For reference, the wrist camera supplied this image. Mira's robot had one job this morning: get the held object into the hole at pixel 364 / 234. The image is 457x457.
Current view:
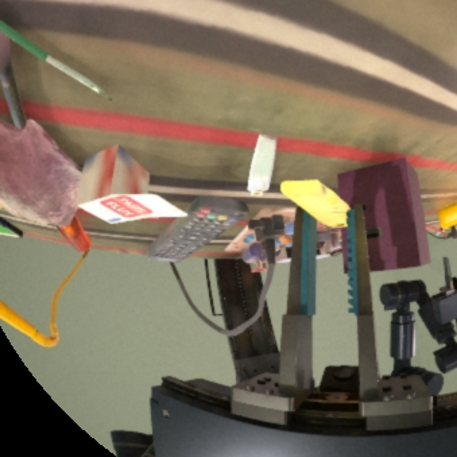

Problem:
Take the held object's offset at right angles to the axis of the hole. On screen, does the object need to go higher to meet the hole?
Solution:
No
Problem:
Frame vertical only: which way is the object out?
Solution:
Toward the top
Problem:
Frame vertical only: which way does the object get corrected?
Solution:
Toward the bottom
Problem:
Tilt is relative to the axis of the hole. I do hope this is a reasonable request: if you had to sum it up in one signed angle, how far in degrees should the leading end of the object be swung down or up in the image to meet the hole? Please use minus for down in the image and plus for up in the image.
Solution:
+5°
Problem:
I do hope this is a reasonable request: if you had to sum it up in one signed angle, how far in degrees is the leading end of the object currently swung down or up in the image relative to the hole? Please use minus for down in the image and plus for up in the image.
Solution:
-5°
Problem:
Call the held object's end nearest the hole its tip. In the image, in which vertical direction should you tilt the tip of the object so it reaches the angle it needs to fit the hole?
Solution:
Up
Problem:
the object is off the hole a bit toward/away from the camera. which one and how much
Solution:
away, 7.0 mm
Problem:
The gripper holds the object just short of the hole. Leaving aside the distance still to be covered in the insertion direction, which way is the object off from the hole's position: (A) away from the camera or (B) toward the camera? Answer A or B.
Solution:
A
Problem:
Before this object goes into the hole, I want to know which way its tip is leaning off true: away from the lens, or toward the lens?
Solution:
Away from the lens
